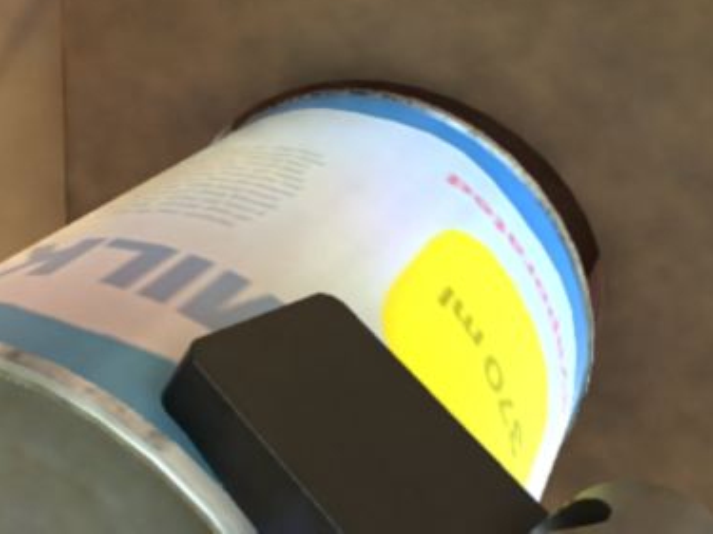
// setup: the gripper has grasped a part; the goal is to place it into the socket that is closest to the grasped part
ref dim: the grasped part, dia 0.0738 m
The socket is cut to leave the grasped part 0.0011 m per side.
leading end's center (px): [369, 301]
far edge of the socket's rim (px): [328, 424]
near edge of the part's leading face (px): [444, 108]
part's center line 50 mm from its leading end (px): [238, 451]
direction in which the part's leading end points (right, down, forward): [0.42, -0.14, 0.90]
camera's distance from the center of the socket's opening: 20.7 cm
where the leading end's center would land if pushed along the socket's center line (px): [381, 267]
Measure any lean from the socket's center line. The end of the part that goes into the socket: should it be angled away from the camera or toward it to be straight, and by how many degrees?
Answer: Toward the camera, 10°
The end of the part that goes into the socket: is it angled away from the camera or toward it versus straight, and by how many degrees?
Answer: Away from the camera, 10°
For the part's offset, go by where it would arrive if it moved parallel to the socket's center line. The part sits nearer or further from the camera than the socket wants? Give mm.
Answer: Nearer, 1.3 mm.
